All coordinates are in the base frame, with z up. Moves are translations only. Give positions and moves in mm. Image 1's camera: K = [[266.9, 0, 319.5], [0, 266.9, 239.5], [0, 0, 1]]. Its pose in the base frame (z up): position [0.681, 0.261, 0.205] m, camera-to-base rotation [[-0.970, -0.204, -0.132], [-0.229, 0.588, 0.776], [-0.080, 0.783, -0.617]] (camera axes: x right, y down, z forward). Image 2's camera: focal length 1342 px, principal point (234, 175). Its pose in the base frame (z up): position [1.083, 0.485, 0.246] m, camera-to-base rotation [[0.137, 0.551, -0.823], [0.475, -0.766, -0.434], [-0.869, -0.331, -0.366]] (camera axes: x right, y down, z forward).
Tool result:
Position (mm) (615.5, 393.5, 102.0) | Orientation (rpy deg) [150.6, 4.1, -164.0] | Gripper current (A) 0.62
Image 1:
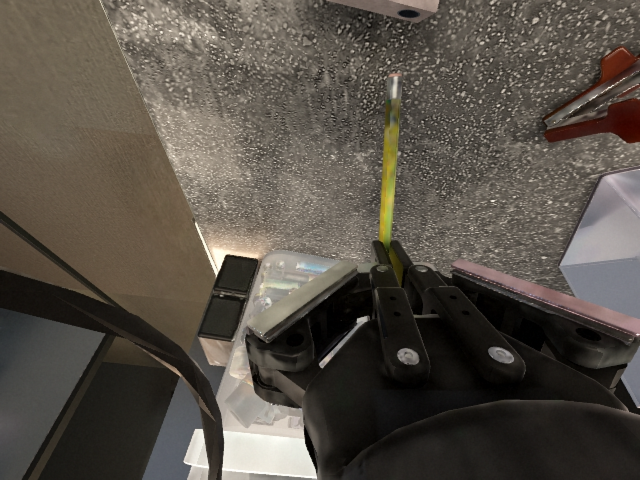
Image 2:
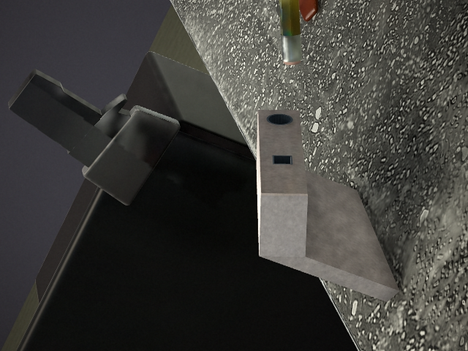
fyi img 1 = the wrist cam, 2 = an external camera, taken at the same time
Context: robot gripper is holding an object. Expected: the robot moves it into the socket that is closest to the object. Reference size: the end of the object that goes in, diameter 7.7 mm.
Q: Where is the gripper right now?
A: (615.5, 393.5, 102.0)

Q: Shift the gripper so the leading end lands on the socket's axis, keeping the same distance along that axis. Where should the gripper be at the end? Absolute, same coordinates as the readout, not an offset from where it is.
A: (616.2, 391.6, 105.9)
